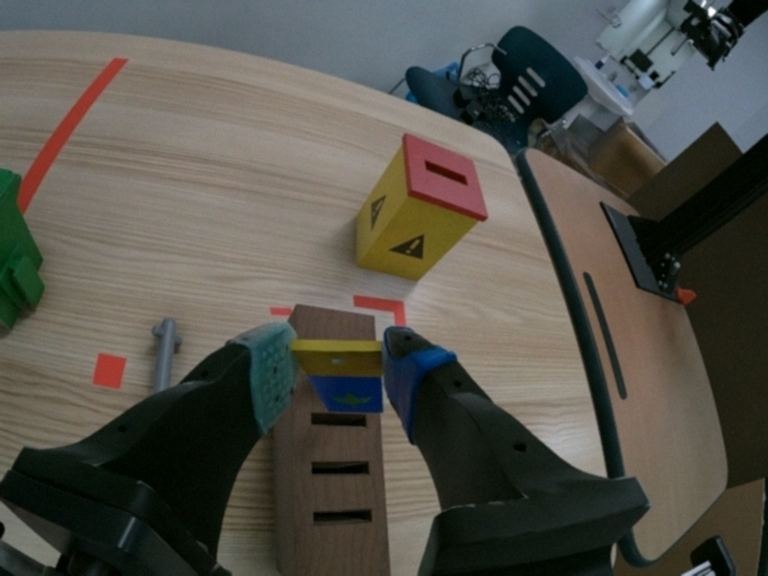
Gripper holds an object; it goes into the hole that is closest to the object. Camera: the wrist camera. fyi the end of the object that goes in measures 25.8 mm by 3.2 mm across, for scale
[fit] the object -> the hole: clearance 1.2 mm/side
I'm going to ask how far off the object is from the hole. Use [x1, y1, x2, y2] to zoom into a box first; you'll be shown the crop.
[190, 236, 530, 576]
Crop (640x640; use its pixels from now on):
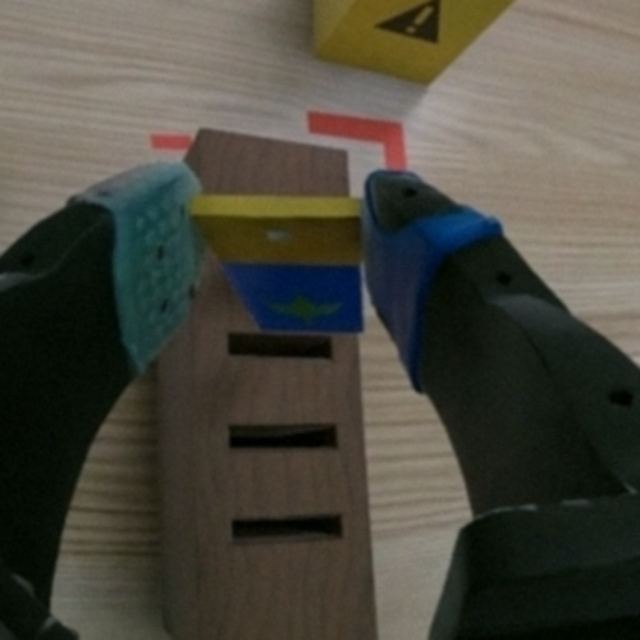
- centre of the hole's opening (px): [280, 347]
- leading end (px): [312, 326]
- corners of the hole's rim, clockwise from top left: [225, 331], [330, 337], [331, 360], [226, 356]
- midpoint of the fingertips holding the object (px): [285, 170]
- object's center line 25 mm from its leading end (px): [303, 299]
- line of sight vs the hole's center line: 22°
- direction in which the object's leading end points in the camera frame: [0.01, 0.53, 0.85]
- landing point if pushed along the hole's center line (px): [294, 335]
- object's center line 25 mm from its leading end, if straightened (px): [354, 303]
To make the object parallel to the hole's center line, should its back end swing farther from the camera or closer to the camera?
farther
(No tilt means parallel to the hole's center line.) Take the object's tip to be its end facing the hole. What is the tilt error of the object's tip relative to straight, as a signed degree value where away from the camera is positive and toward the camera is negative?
+22°
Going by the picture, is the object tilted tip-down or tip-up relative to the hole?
tip-down
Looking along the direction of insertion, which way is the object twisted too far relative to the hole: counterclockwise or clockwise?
clockwise
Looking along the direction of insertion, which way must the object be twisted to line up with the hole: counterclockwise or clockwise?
counterclockwise
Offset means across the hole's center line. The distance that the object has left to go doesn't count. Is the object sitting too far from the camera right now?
Yes
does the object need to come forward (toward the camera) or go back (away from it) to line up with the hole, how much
forward, 5.1 mm
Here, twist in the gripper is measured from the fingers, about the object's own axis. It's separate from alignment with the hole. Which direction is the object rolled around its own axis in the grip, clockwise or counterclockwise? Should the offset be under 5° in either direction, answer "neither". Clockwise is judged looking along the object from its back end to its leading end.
neither
